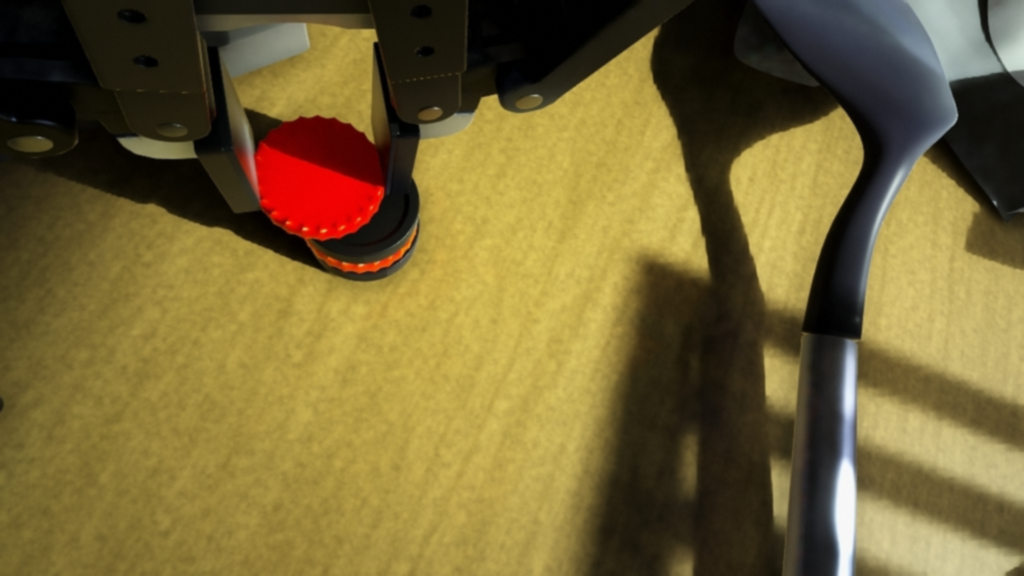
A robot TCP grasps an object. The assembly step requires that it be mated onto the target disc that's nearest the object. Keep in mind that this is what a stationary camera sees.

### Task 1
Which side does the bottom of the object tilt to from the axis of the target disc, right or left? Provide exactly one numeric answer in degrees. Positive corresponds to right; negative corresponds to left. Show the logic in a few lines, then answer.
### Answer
Bottom at (321, 182)
10 mm back along its center line: (317, 165)
If it were straight, that would be at (316, 163)
The difference has a component of 1.0 px right
At about 4.33 px/mm, that's 1.0 / 4.33 = 0.2 mm
Its rear end leans asin(0.2 / 10) = 1° that way, so its bottom points left
So: -1
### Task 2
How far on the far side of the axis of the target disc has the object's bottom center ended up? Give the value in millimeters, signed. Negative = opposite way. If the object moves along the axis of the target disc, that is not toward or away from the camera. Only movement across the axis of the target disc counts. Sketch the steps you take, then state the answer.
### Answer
Bottom at (321, 182), target disc at (358, 199)
Gap along the axis ≈ 2.6 mm
Pushed straight on, it lands at (322, 187)
Its miss has a component of 16.5 px farther from the camera
Scale that way ≈ 3.47 px/mm
Offset = 16.5 / 3.47 = 4.8 mm
So: 4.8
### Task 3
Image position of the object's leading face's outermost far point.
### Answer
(311, 127)
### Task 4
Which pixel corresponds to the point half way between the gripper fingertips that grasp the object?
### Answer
(318, 164)
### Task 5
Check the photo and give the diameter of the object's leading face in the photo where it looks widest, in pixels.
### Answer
130 px
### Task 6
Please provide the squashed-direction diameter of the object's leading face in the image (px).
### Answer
114 px
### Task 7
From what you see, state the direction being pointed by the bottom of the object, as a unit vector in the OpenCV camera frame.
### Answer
[-0.24, 0.25, 0.94]
